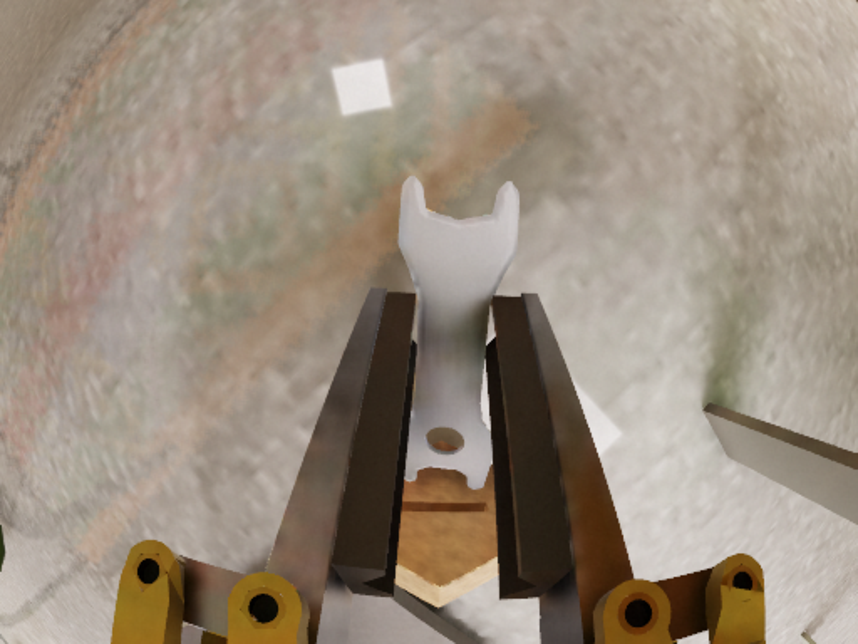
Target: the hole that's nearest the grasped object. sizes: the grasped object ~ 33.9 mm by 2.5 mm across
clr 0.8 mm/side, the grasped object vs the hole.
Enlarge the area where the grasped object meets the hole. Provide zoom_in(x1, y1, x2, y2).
zoom_in(230, 60, 700, 530)
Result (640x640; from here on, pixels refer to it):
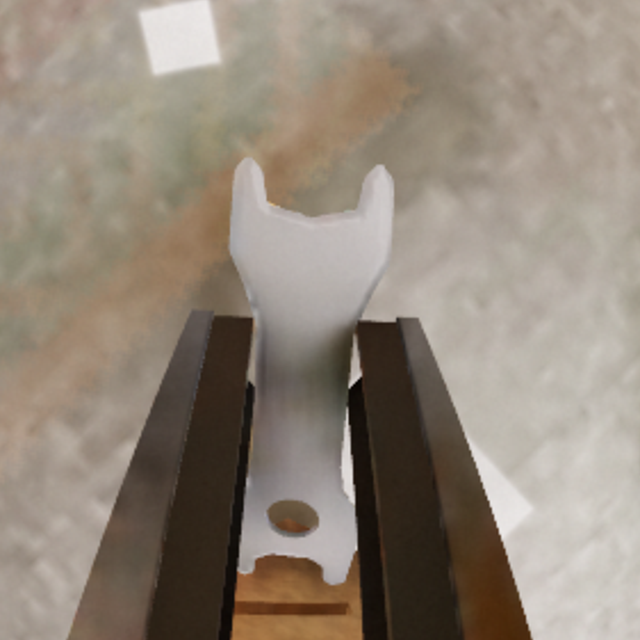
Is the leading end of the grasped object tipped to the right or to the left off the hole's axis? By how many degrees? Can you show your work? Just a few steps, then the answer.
Leading end at x=288, y=578
50 mm back along its center line: x=298, y=431
If it were straight, that would be at x=295, y=454
The difference has a component of 2.4 px to the right
At about 4.73 px/mm, that's 2.4 / 4.73 = 0.5 mm
Its back end leans asin(0.5 / 50) = 1° that way, so its leading end points to the left
Answer: 1 degree left
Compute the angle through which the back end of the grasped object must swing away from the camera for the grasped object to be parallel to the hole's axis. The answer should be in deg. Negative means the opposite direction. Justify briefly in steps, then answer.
If it were straight, the grasped object would be seen about 31° from end-on
It's seen about 39° from end-on
Its back end leans 39 - 31 = 8° further from the camera, so its leading end points nearer to the camera
Answer: -8
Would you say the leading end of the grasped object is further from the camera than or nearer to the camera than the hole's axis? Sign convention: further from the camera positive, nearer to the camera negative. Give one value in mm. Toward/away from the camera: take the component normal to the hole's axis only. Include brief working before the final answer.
Leading end at x=288, y=578, hole at x=287, y=608
Gap along the axis ≈ 2.6 mm
Pushed straight in, it lands at x=287, y=582
Its miss has a component of 26.0 px further from the camera
Scale that way ≈ 3.12 px/mm
Offset = 26.0 / 3.12 = 8.3 mm
Answer: 8.3
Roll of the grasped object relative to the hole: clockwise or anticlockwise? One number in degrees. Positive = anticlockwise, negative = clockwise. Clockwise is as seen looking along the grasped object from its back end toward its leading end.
-7
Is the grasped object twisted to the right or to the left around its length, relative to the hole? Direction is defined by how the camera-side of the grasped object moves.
Left
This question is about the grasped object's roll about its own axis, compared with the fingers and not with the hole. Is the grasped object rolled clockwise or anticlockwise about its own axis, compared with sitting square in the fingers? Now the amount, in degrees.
6 degrees clockwise
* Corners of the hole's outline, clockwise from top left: x=222, y=600, x=350, y=602, x=351, y=615, x=220, y=613
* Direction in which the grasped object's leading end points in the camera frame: [-0.03, 0.89, 0.46]
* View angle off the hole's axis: 27 degrees
